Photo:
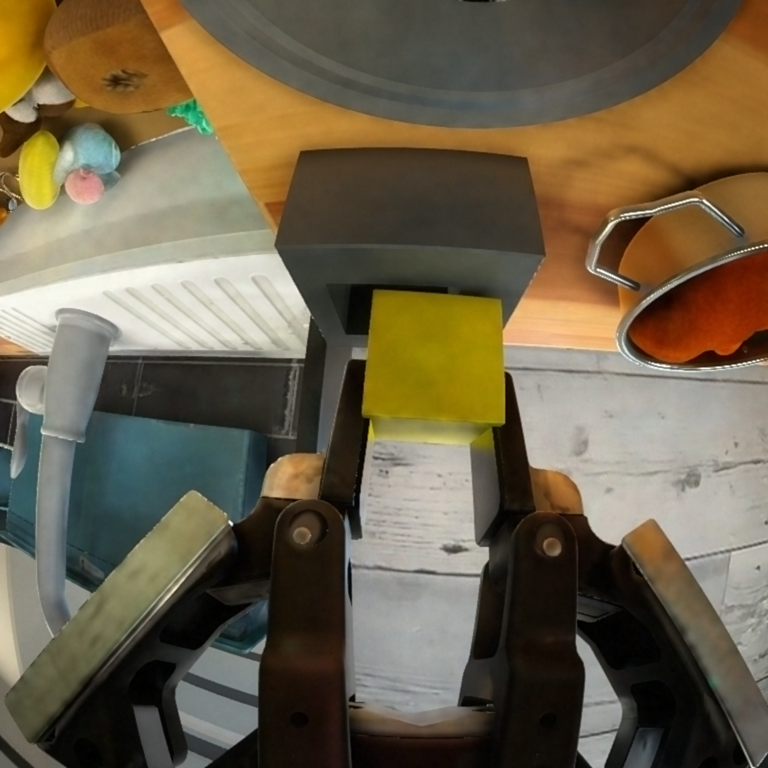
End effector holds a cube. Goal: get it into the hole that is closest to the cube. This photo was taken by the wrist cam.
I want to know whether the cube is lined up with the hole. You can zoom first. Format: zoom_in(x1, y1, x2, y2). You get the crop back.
zoom_in(220, 100, 620, 500)
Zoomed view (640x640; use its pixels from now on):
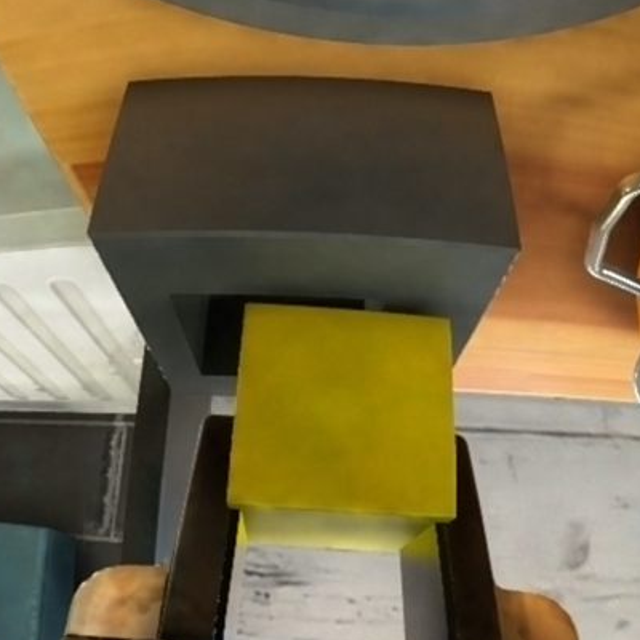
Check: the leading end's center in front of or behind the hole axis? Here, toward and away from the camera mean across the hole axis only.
In front
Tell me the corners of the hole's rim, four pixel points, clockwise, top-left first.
x=168, y=293, x=385, y=300, x=363, y=382, x=201, y=375
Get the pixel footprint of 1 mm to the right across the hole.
6.0
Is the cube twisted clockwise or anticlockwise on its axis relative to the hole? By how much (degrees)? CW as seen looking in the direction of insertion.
Clockwise, 3°
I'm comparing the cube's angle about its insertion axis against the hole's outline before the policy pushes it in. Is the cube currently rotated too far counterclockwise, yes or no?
No.
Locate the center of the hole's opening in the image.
x=279, y=342
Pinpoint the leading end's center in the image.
x=338, y=355
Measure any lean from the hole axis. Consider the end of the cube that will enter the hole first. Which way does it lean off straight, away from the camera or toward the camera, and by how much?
Away from the camera, 2°
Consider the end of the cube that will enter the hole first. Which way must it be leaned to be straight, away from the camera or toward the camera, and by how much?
Toward the camera, 2°
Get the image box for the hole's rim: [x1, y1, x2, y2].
[168, 293, 385, 382]
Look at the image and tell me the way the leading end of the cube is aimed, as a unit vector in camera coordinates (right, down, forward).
[0.07, -0.95, 0.29]
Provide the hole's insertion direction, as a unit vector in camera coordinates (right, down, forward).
[0.07, -0.97, 0.25]
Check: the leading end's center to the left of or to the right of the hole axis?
Right
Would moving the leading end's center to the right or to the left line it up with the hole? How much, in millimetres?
Left, 9.8 mm
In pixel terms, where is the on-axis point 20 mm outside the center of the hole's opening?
x=271, y=458
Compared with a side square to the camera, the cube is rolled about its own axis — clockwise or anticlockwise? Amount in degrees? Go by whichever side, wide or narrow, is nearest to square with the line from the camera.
Clockwise, 5°
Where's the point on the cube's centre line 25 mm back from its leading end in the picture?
x=332, y=509
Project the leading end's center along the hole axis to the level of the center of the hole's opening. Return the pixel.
x=339, y=337
